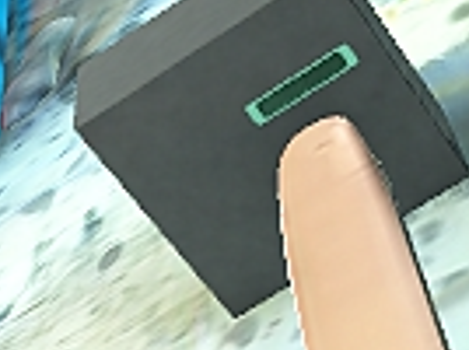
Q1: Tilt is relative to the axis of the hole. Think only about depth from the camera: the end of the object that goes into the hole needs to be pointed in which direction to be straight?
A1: Away from the camera

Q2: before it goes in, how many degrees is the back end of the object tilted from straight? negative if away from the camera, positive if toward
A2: -3°

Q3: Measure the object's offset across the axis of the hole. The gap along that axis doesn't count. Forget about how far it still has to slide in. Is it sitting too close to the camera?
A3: No

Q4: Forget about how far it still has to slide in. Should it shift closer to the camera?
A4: Yes
